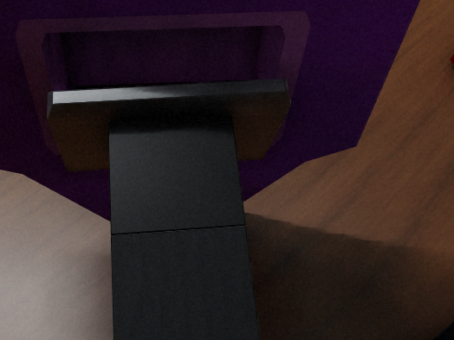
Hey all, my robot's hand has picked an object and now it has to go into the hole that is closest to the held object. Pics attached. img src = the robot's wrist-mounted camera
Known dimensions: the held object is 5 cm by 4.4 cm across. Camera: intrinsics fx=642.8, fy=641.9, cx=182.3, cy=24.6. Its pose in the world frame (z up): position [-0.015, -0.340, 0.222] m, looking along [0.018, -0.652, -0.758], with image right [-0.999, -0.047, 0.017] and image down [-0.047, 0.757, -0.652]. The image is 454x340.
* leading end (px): (166, 117)
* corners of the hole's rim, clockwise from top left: (38, 33), (288, 24), (263, 138), (65, 146)
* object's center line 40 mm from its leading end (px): (180, 302)
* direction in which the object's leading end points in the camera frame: [-0.08, -0.87, 0.49]
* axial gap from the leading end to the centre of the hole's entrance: 4.3 mm
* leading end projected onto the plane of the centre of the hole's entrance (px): (166, 101)
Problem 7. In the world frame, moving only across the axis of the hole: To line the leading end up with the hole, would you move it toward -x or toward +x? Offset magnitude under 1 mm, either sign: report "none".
none
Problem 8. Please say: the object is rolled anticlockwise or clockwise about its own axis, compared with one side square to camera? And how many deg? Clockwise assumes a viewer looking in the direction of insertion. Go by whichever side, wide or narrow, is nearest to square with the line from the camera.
clockwise, 3 degrees
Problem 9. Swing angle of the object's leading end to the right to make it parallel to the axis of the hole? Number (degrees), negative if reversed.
+1
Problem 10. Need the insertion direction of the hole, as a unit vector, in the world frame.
[0.10, -0.99, 0.00]
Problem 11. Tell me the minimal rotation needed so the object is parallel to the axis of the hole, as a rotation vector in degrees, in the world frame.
[11, 1, -2]
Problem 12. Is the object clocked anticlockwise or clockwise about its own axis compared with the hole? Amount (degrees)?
clockwise, 1 degree
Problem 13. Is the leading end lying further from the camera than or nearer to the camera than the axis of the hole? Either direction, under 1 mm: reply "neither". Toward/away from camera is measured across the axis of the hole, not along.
further
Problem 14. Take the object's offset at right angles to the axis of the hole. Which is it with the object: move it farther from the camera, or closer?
Move it closer to the camera, 4.0 mm.
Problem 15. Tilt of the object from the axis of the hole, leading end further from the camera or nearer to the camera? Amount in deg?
nearer, 11 degrees
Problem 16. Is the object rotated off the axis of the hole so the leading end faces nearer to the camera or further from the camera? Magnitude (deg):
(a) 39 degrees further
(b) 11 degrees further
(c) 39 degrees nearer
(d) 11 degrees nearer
d
